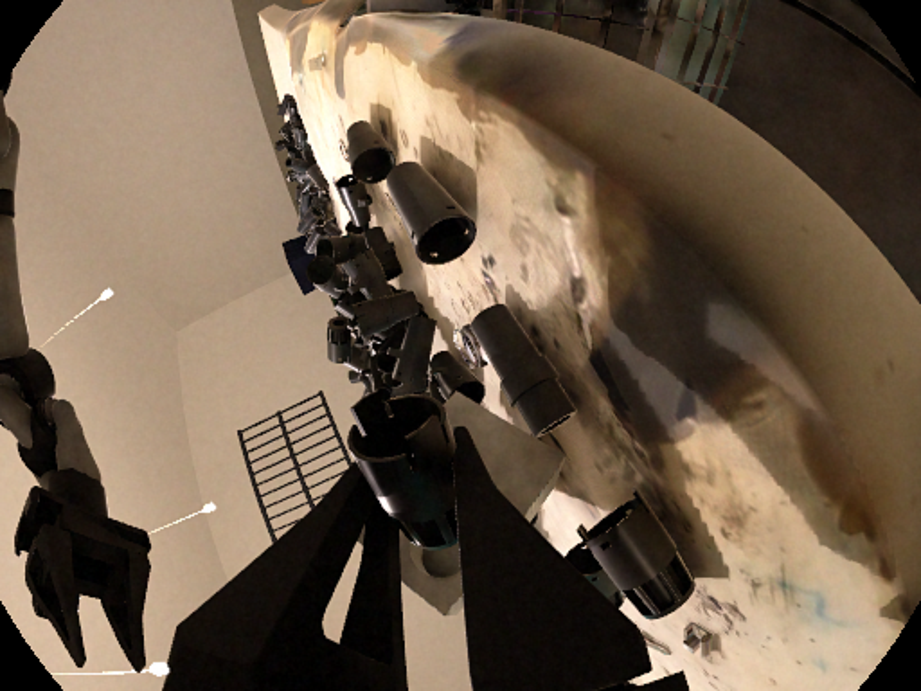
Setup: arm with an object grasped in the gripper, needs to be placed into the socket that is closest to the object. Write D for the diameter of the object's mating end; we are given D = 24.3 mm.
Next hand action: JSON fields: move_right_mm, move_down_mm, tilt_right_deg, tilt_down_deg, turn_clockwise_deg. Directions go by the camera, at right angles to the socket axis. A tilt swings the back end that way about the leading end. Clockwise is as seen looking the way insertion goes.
{"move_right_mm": -5.7, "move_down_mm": 1.0, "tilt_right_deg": 8, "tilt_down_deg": 21, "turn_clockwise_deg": 0}
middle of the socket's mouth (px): (440, 547)
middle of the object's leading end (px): (438, 521)
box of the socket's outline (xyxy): [409, 519, 471, 577]
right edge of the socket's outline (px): (472, 547)
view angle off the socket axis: 13°
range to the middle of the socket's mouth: 15.3 cm
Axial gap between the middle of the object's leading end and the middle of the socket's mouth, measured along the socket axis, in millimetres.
Can't tell exactly from nearly end-on: probably 37 to 53 mm. A look from the side would help.
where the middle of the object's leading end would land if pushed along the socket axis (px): (454, 545)
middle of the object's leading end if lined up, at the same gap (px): (419, 524)
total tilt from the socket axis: 23°
